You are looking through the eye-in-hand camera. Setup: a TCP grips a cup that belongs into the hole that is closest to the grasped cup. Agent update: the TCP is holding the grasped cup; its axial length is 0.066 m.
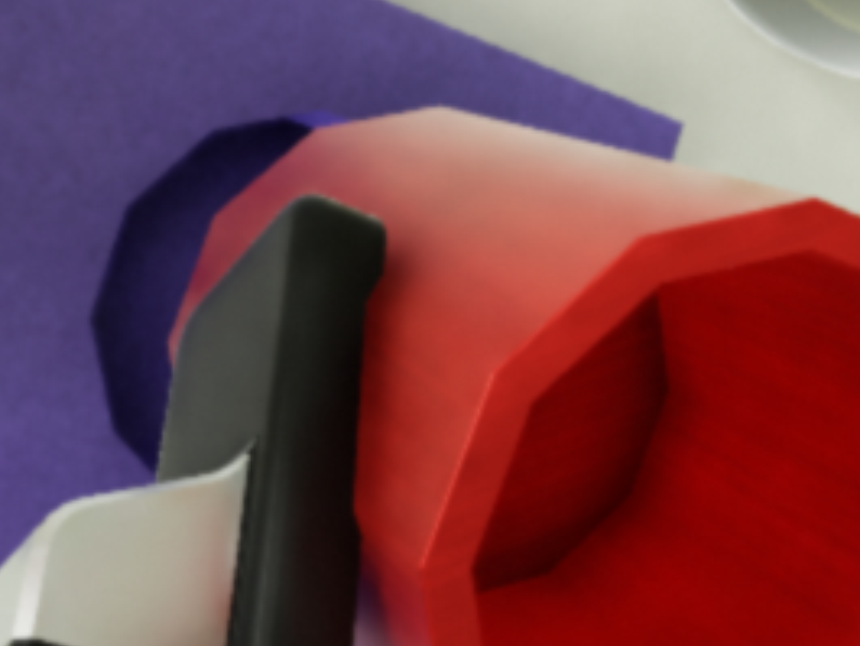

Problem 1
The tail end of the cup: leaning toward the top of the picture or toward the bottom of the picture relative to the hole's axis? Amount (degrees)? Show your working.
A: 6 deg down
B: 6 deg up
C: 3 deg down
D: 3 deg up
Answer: Leading end at (412,351)
50 mm back along its center line: (652,495)
If it were straight, that would be at (671,418)
The difference has a component of 80.2 px toward the bottom of the picture
At about 14.54 px/mm, that's 80.2 / 14.54 = 5.5 mm
Its tail end leans asin(5.5 / 50) = 6° that way, so its leading end points toward the top of the picture
So: A
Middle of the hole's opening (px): (307,326)
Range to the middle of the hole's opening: 20.6 cm
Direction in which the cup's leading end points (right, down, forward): [-0.40, -0.18, 0.90]
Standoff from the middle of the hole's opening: 30.9 mm
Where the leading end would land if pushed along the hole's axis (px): (309,325)
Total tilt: 6 deg
